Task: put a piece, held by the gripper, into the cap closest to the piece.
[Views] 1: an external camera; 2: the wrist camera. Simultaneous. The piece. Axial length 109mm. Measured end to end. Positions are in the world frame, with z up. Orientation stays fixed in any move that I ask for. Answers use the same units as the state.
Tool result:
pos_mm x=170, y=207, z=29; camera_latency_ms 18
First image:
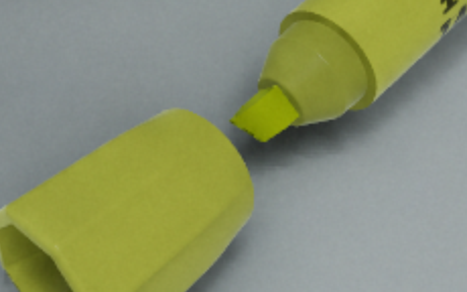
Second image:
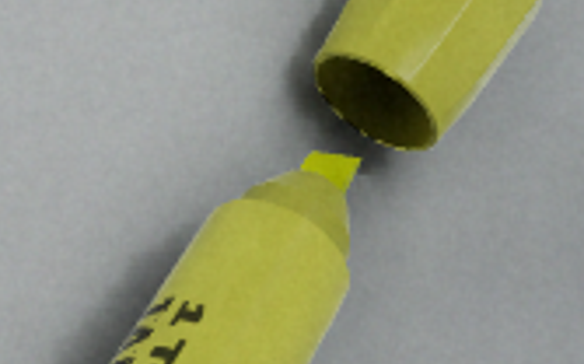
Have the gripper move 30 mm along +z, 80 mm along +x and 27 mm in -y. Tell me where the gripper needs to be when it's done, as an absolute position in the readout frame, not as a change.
x=250, y=180, z=59
